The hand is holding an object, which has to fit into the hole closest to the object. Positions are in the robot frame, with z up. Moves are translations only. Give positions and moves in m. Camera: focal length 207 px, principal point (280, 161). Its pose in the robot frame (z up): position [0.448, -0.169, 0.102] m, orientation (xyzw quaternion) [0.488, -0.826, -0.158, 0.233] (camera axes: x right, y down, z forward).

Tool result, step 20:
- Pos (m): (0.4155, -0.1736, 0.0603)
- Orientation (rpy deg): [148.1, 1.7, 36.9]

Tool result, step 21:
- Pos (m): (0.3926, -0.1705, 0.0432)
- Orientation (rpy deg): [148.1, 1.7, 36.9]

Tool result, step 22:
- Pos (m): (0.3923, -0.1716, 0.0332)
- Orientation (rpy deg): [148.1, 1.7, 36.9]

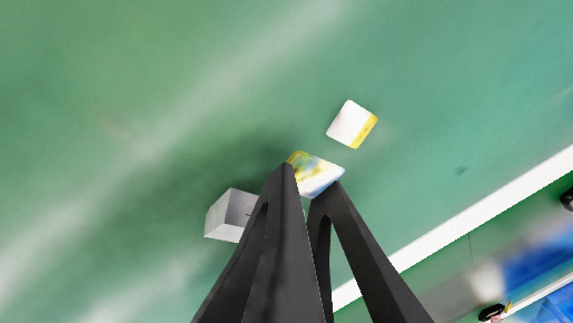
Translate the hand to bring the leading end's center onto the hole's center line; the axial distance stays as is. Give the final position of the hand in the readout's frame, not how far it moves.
(0.3913, -0.1685, 0.0382)
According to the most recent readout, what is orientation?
[148.1, 1.7, 36.9]
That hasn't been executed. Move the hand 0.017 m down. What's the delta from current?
(0.0000, 0.0000, -0.0170)
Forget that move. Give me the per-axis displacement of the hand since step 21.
(-0.0003, -0.0011, -0.0100)
